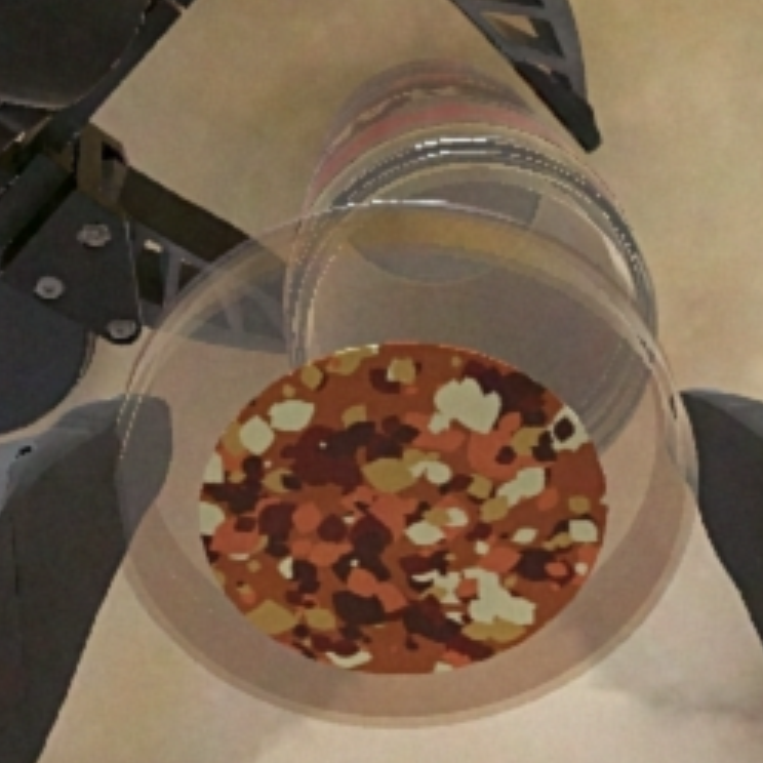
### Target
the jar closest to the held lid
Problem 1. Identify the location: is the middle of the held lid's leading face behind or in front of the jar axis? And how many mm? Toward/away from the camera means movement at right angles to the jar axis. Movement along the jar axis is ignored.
4 mm in front
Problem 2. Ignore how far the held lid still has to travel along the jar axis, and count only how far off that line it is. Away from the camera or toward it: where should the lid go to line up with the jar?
Away from it
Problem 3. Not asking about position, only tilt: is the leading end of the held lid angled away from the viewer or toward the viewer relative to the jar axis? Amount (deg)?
7° toward
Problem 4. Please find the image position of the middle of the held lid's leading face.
[402, 453]
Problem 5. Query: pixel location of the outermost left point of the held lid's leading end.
[130, 489]
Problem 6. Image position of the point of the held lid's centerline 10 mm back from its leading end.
[404, 508]
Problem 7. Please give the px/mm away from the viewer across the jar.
5.9
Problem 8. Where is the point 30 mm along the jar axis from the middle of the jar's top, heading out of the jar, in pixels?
[497, 440]
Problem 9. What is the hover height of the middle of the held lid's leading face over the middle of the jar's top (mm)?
38
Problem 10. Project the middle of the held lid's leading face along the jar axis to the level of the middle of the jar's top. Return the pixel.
[396, 333]
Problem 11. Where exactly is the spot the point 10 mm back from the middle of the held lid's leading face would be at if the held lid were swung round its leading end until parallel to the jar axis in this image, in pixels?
[404, 499]
